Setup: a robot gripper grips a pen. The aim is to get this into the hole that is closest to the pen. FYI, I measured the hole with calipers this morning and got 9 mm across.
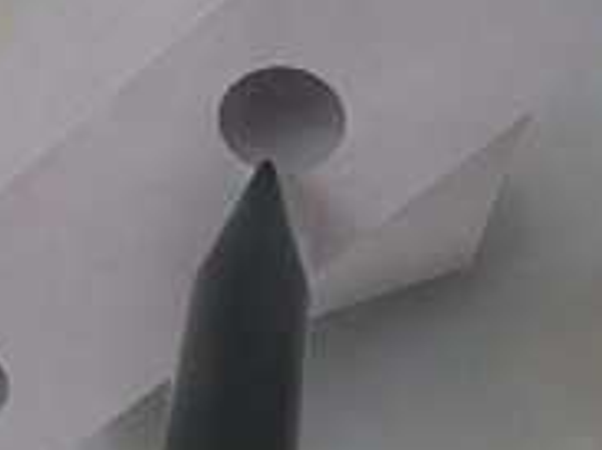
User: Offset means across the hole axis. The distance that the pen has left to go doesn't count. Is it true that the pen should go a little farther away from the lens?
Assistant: No

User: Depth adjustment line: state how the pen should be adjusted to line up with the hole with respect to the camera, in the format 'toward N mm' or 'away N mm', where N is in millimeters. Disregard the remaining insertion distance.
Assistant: toward 3 mm

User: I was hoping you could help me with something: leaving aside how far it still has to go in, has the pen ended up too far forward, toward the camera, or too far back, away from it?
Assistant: back

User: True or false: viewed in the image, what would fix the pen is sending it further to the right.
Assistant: True

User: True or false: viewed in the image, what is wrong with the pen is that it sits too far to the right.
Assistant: False
